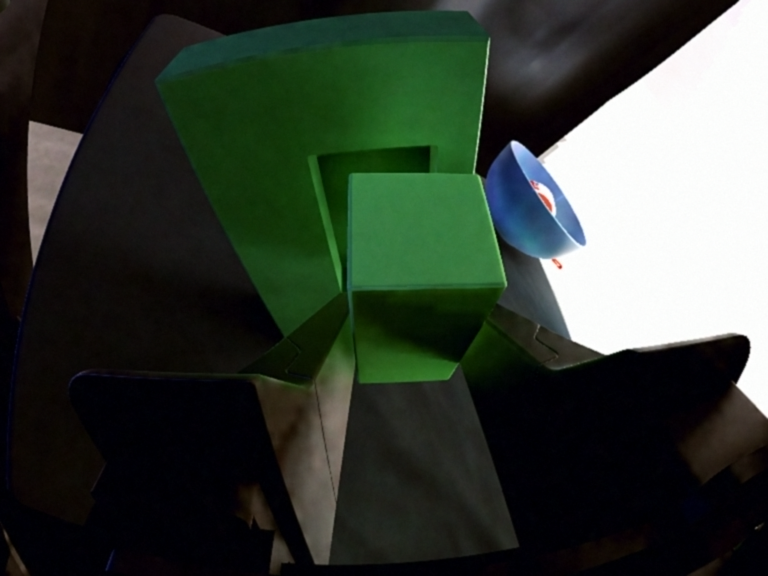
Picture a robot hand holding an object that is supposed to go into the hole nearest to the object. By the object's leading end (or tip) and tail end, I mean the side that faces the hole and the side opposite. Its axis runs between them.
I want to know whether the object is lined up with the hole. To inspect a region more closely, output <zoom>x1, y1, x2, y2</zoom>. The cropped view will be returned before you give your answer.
<zoom>180, 30, 640, 490</zoom>
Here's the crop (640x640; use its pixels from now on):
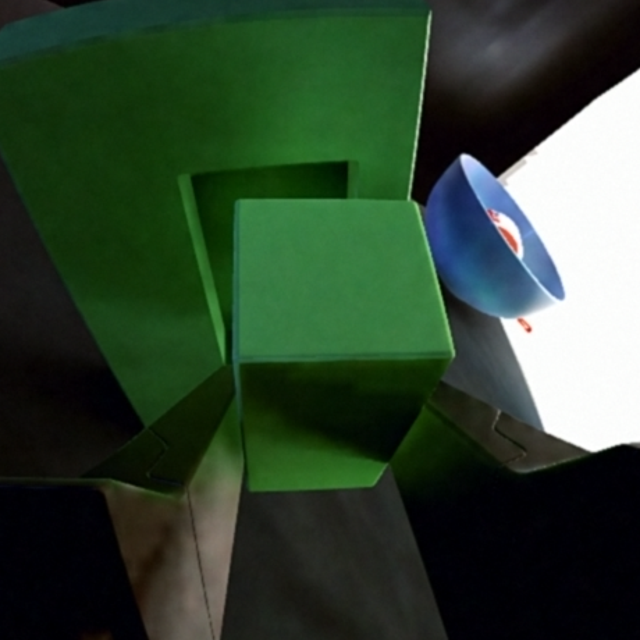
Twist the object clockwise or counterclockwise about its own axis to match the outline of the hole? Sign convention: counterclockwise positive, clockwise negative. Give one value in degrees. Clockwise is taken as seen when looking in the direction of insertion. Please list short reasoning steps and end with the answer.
Across its leading end, its midline runs from (240, 308) to (384, 306)
Matched to the hole, that would run from (241, 312) to (384, 303)
So it's rolled about 5° clockwise
=> +5
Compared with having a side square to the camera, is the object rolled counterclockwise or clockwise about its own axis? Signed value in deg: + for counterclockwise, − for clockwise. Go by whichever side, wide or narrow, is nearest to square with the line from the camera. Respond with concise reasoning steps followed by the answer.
Across its leading end, its midline runs from (240, 308) to (384, 306)
Square to the camera, that would run from (241, 313) to (385, 301)
So it's rolled about 7° clockwise
=> -7
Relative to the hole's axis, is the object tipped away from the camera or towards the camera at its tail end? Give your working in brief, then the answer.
If it were straight, the object would be seen about 51° from end-on
It's seen about 55° from end-on
Its tail end leans 55 - 51 = 4° away from the camera, so its leading end points towards the camera
=> Away
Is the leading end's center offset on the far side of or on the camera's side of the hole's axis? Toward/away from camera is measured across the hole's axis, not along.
Camera's side
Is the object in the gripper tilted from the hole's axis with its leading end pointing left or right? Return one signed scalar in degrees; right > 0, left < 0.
+1
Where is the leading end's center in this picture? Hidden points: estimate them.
(313, 307)
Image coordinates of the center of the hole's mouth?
(278, 282)
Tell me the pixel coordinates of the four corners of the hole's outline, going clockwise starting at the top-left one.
(176, 175), (359, 159), (347, 357), (224, 366)
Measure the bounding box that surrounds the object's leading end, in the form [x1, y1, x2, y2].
[234, 197, 417, 378]
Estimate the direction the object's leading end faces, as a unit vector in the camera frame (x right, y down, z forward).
[-0.04, -0.87, 0.49]
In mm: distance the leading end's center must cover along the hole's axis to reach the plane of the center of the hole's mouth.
15.7 mm
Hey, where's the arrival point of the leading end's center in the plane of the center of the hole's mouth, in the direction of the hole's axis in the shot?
(306, 251)
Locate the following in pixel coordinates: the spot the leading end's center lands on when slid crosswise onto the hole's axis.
(282, 337)
